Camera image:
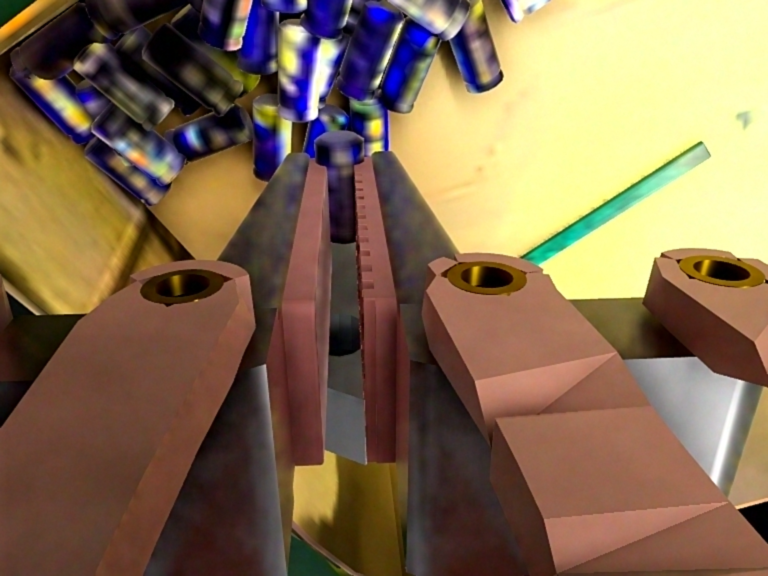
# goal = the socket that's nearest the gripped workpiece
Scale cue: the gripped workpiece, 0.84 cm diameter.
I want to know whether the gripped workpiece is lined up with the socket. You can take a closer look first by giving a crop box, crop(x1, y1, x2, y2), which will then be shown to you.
crop(170, 0, 560, 390)
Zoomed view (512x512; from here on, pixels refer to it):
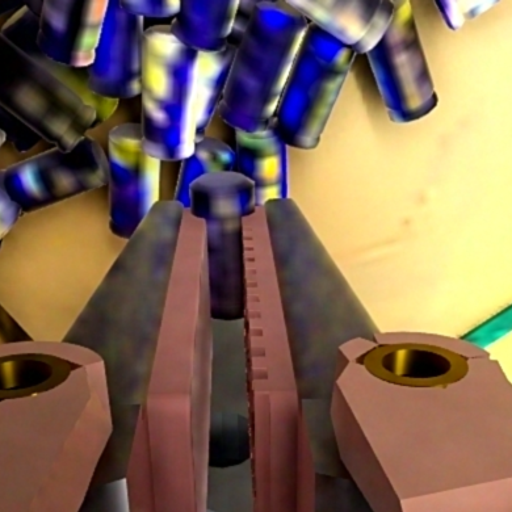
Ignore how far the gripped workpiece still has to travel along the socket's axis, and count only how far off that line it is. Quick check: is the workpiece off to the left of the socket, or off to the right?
It's off to the right.
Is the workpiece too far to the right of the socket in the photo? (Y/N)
Y
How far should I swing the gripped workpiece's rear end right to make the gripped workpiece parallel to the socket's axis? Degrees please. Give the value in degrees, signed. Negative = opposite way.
1
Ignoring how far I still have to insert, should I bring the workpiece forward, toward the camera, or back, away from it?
I should bring it forward.
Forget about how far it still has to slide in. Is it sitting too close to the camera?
No
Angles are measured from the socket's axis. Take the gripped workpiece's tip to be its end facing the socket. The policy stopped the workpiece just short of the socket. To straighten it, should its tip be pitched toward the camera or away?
Its tip should be pitched away from the camera.
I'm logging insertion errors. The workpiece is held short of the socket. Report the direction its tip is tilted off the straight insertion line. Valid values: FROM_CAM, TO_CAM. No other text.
TO_CAM
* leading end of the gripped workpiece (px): (228, 309)
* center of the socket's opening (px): (221, 438)
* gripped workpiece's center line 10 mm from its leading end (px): (224, 241)
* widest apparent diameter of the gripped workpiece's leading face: 60 px
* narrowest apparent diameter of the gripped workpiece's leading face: 28 px
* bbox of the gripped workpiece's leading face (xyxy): [198, 296, 258, 323]
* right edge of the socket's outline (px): (260, 436)
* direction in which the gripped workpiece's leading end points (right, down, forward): [0.01, 0.85, 0.53]
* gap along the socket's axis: 24.0 mm
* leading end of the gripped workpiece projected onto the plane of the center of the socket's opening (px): (233, 431)
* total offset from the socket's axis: 2.5 mm
